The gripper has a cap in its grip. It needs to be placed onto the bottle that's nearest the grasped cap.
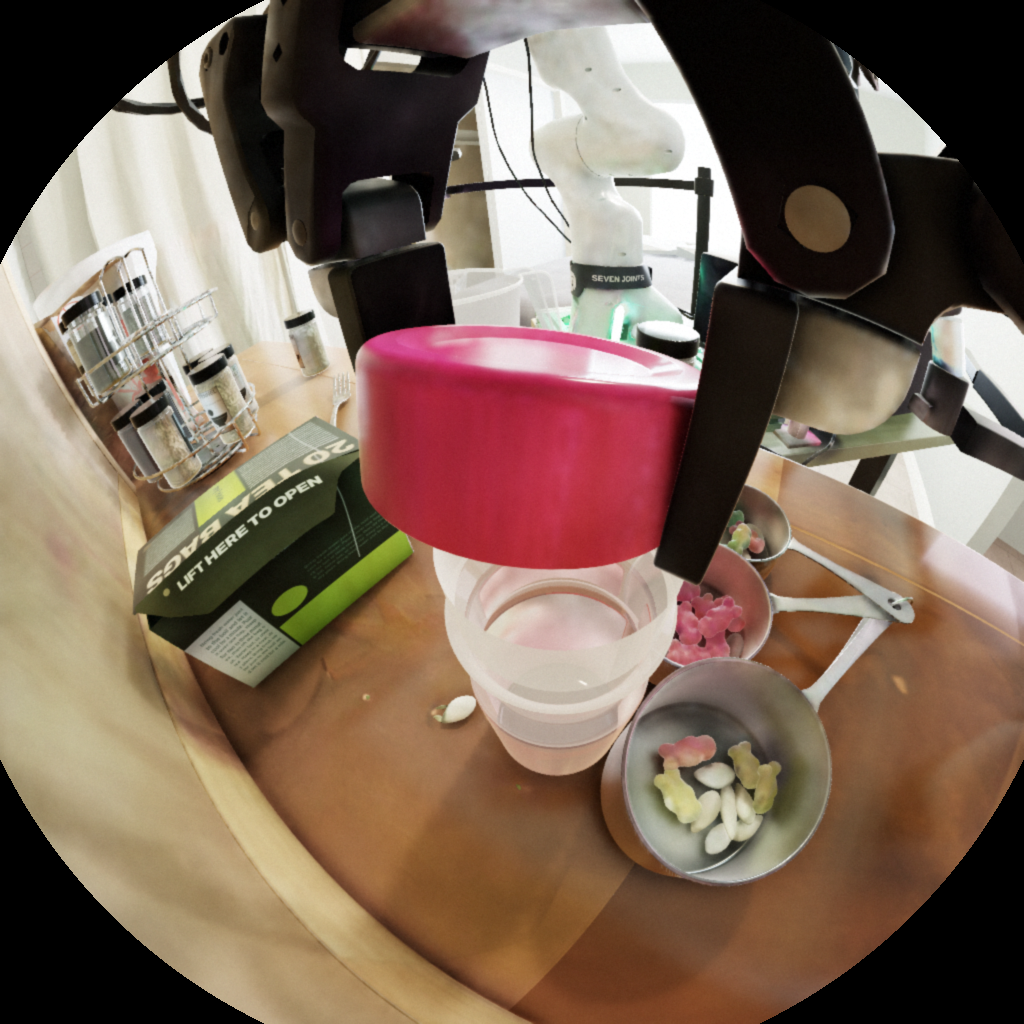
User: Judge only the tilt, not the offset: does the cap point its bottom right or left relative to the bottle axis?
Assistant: Left

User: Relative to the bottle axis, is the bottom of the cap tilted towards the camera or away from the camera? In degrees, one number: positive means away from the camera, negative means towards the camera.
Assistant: -13.3

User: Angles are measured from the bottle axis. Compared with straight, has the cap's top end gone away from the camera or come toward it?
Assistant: Away

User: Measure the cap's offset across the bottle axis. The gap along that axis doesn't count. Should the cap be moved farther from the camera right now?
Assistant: No

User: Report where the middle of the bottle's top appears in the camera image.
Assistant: (561, 589)

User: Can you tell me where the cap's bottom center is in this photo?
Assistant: (526, 464)

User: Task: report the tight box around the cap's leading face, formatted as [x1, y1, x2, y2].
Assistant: [361, 414, 685, 571]

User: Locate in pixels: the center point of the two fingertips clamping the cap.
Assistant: (539, 479)

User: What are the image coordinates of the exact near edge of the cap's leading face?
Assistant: (533, 571)

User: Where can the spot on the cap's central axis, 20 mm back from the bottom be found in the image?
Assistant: (540, 342)

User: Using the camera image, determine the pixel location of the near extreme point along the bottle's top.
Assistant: (566, 701)

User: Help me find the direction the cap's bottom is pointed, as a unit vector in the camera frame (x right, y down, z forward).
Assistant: [-0.08, 0.84, 0.53]

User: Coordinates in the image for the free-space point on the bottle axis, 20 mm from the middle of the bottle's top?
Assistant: (561, 524)

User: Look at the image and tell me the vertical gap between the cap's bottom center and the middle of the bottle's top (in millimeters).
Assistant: 29.5 mm

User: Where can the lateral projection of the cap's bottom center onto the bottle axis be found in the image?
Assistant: (560, 482)

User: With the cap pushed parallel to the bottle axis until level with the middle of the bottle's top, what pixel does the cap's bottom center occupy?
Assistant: (535, 571)

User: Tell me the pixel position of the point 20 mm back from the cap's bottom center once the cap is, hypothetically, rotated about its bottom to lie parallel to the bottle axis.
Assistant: (516, 349)

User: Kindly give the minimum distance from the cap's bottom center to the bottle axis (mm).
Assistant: 7.1 mm
